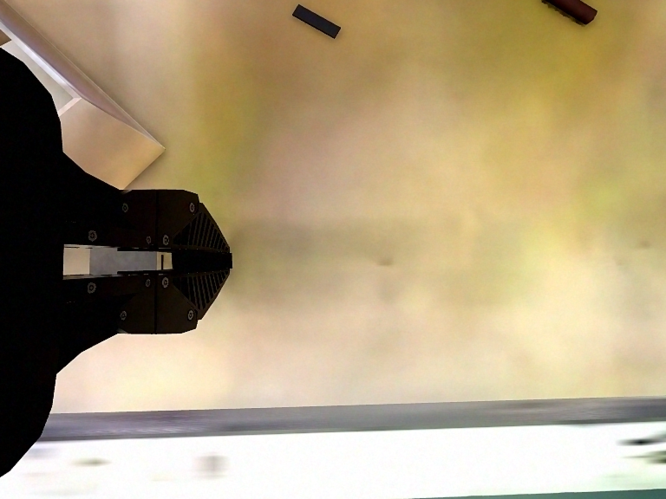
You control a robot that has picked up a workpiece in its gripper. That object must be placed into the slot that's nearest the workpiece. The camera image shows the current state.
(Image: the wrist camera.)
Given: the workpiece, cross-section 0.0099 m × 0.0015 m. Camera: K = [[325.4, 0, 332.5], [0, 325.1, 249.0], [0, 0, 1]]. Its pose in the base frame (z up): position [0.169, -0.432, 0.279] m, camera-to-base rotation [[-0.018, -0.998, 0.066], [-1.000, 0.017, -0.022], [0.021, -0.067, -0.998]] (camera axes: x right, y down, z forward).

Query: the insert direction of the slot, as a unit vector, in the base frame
[0.00, 1.00, 0.00]
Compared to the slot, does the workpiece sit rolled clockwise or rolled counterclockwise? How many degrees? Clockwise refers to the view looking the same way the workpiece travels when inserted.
Hard to tell from this view: somewhere between 2° clockwise and 28° counterclockwise. I'd look again from closer, or from another side.
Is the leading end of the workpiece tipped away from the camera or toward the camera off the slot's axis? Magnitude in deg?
away, 1°
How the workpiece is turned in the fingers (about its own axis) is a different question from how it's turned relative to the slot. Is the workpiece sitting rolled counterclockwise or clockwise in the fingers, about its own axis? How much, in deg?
Can't tell exactly from this view: somewhere between 2° clockwise and 28° counterclockwise. A closer look or another angle would help.
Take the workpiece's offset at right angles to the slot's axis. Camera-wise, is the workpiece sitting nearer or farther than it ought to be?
farther
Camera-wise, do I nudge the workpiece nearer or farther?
nearer
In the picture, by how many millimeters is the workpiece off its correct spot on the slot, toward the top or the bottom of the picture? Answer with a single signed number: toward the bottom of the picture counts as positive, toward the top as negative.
-2.6 mm
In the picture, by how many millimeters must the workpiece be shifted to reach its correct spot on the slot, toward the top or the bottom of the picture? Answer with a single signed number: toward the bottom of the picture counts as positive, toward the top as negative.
+2.6 mm
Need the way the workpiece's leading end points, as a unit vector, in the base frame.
[0.02, 1.00, -0.01]
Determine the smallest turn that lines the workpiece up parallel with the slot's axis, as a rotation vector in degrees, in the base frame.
[1, 0, 1]
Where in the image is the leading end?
[172, 260]
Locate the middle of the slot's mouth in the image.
[162, 264]
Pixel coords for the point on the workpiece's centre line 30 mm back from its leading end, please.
[219, 260]
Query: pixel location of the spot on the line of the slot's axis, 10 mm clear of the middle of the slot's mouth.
[178, 264]
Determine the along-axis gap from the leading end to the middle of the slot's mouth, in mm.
5.0 mm
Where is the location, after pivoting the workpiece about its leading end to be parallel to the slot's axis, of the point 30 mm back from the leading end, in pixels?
[219, 259]
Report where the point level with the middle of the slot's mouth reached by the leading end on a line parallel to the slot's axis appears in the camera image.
[164, 260]
